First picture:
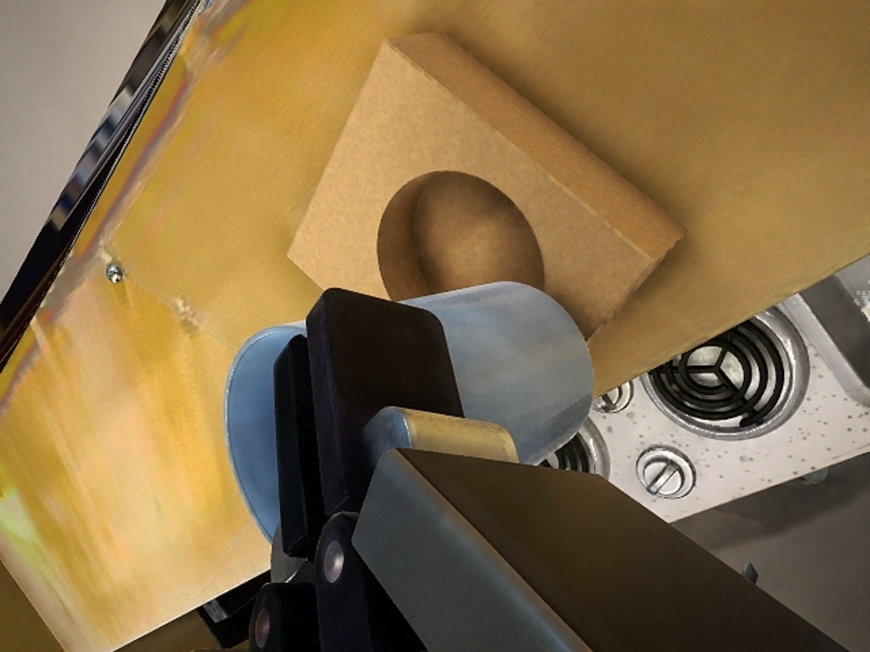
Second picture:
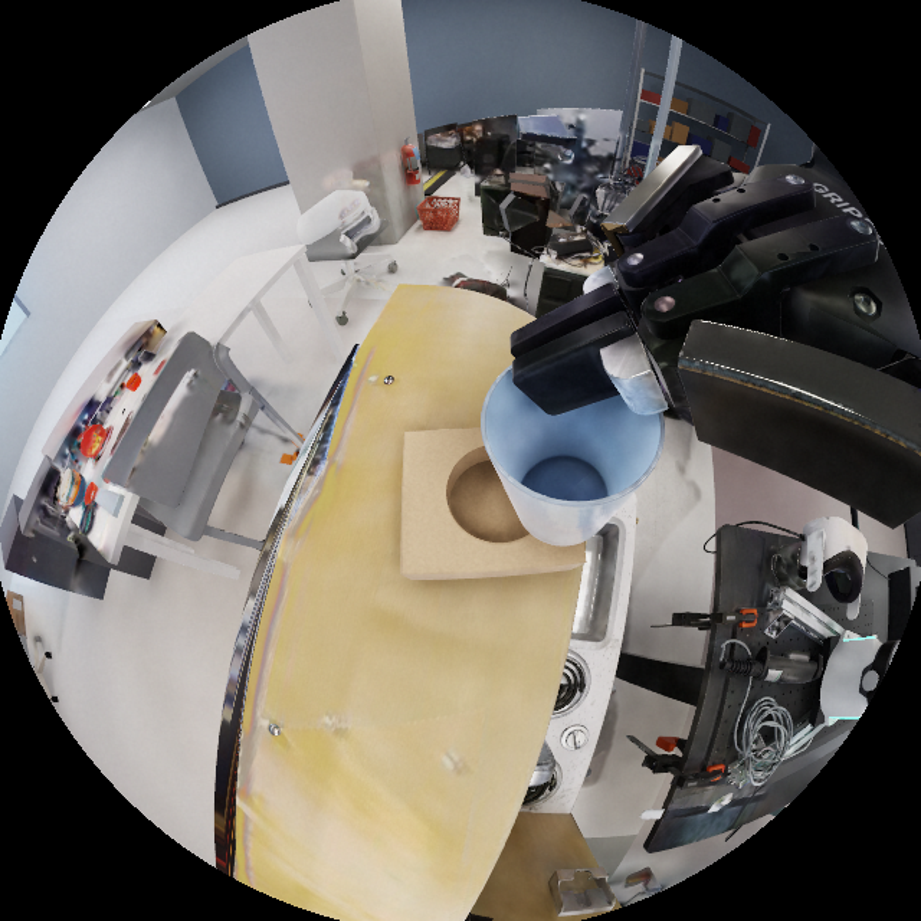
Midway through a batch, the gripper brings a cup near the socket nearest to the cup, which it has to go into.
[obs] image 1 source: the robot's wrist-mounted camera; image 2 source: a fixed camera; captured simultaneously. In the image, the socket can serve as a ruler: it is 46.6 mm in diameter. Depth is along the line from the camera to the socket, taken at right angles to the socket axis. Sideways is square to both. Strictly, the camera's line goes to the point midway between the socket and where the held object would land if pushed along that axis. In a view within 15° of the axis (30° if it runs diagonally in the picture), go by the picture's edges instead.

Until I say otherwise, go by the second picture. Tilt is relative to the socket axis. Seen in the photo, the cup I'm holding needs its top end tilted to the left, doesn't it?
No
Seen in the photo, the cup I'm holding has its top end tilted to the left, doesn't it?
Yes
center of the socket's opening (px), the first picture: [455, 266]
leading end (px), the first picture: [517, 367]
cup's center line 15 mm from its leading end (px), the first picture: [478, 384]
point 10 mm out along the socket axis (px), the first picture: [433, 279]
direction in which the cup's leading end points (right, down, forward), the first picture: [0.65, -0.21, 0.73]
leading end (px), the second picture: [563, 498]
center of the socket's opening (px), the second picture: [498, 490]
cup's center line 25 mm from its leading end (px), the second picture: [566, 476]
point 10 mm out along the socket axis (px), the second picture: [500, 482]
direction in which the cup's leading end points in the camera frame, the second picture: [0.24, 0.43, 0.87]
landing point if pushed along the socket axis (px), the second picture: [560, 501]
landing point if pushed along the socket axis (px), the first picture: [524, 360]
